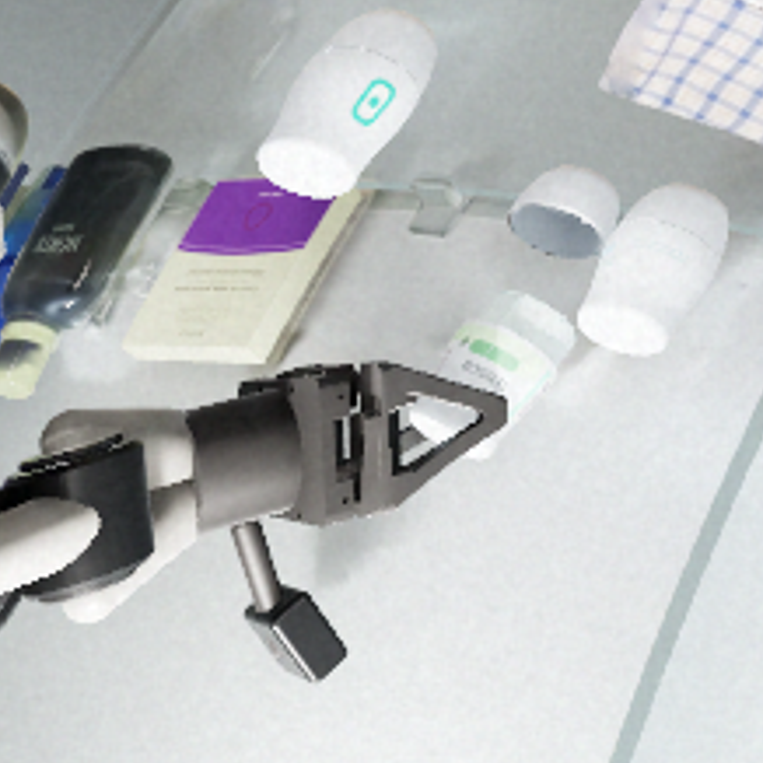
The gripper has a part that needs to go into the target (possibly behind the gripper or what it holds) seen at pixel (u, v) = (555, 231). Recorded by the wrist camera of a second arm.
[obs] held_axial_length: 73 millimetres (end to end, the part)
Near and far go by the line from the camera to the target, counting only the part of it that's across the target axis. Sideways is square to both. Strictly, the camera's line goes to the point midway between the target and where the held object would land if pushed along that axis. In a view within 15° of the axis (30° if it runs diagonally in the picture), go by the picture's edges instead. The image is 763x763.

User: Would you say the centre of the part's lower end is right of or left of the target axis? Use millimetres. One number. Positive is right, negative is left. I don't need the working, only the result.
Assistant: +12.9
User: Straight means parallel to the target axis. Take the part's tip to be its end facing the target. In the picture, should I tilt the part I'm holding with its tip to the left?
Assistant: Yes
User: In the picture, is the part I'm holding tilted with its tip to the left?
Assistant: No
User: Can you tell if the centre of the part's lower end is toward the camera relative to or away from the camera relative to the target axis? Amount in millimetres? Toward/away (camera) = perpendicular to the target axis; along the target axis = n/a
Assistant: Hard to tell from this view: somewhere between 19.0 mm toward and 3.0 mm toward. I'd look again from closer, or from another side.
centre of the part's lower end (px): [537, 316]
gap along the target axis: 52.6 mm
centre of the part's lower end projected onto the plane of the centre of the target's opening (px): [584, 233]
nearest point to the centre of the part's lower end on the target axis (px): [509, 315]
